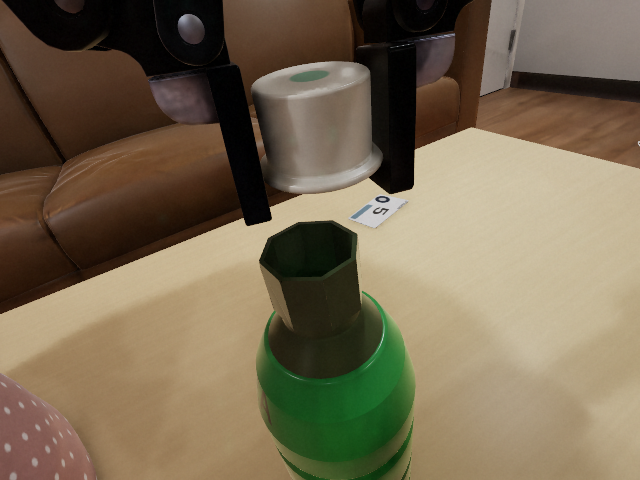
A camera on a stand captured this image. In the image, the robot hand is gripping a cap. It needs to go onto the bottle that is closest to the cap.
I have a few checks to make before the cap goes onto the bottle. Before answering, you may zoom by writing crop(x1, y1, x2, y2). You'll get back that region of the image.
crop(140, 50, 460, 370)
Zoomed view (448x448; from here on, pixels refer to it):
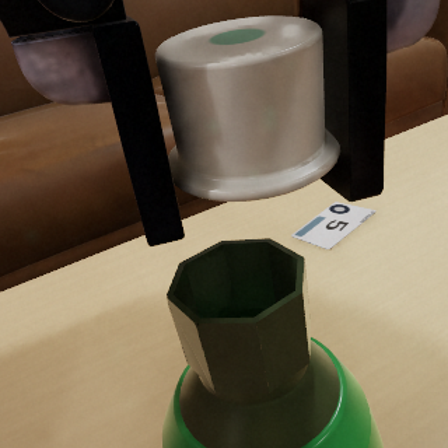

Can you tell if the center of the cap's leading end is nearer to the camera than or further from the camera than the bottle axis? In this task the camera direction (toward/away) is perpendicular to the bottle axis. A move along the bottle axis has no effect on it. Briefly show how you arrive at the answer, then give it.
Lower end at (252, 157), bottle at (236, 275)
Gap along the axis ≈ 18.0 mm
Pushed straight on, it lands at (263, 229)
Its miss has a component of 40.7 px further from the camera
Scale that way ≈ 2.57 px/mm
Offset = 40.7 / 2.57 = 15.8 mm
Final answer: further

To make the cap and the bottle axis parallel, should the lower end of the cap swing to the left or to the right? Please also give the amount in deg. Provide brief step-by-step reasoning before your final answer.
Lower end at (252, 157)
20 mm back along its center line: (239, 56)
If it were straight, that would be at (237, 55)
The difference has a component of 1.1 px to the right
At about 5.46 px/mm, that's 1.1 / 5.46 = 0.2 mm
Its back end leans asin(0.2 / 20) = 1° that way, so its lower end points to the left
Final answer: 1° right

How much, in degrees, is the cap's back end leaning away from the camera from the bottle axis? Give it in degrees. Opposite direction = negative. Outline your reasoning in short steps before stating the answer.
Lower end at (252, 157)
20 mm back along its center line: (239, 56)
If it were straight, that would be at (237, 55)
The difference has a component of 1.3 px nearer to the camera
At about 1.23 px/mm, that's 1.3 / 1.23 = 1.1 mm
Its back end leans asin(1.1 / 20) = 3° that way, so its lower end points further from the camera
Final answer: -3
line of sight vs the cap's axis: 64°
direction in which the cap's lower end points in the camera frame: [0.13, 0.77, 0.63]
